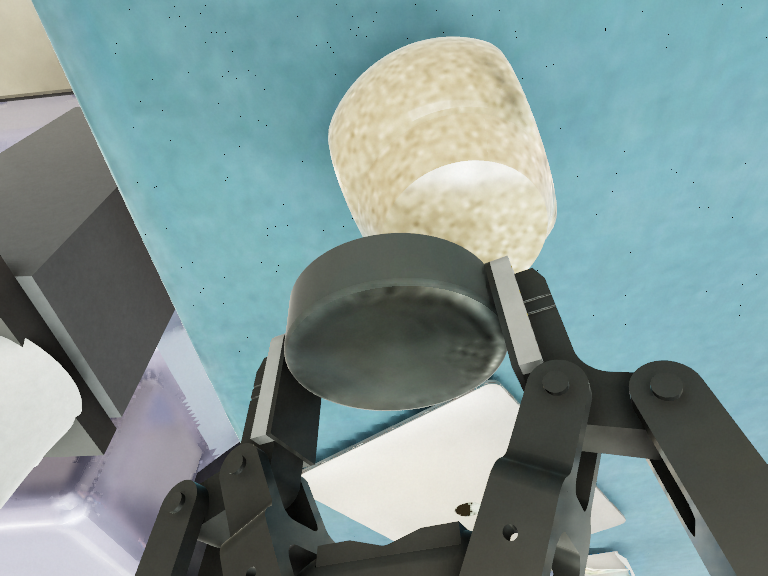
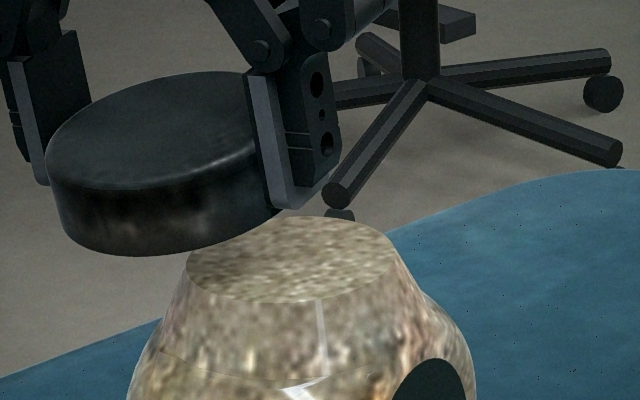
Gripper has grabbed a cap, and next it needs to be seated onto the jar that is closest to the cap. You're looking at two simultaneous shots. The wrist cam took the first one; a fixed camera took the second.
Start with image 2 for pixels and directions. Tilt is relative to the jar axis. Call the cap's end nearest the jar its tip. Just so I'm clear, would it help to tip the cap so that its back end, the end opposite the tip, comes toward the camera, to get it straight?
No

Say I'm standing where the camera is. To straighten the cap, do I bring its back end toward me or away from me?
Away

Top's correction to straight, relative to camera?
5° away from the camera.

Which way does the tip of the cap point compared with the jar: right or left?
Right

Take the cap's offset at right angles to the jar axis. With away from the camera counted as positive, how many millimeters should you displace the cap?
-12.4 mm

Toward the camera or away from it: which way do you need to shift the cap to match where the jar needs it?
Toward

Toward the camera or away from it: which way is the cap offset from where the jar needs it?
Away

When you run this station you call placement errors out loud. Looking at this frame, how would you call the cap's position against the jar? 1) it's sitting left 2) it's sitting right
1
